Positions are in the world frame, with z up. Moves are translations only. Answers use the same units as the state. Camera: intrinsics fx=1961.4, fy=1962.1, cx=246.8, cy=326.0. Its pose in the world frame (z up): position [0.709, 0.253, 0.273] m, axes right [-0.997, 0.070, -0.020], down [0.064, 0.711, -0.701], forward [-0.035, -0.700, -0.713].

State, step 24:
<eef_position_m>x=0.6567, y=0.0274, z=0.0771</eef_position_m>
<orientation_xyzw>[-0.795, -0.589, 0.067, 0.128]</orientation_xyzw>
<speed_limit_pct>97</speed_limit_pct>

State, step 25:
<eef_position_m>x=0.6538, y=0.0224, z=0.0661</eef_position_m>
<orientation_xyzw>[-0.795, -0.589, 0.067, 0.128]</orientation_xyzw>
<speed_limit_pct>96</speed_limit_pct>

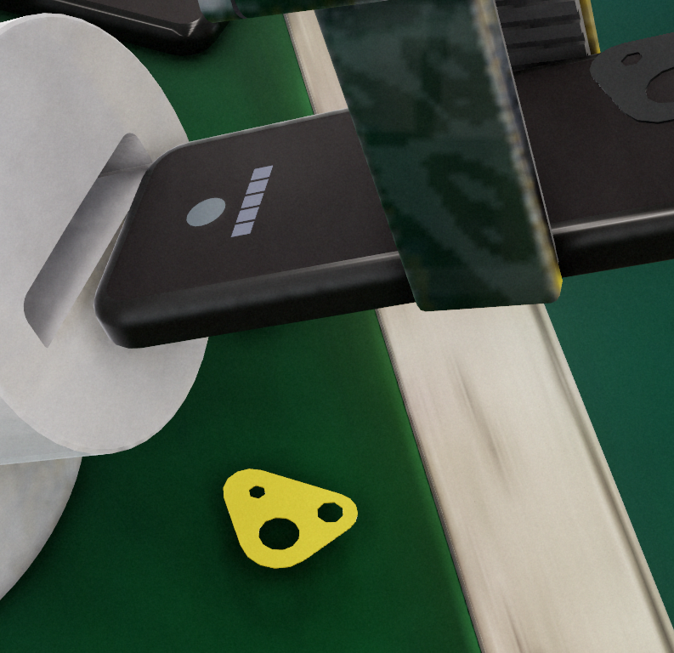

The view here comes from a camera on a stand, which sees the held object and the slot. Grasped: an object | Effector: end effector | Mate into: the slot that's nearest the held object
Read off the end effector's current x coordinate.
0.6538
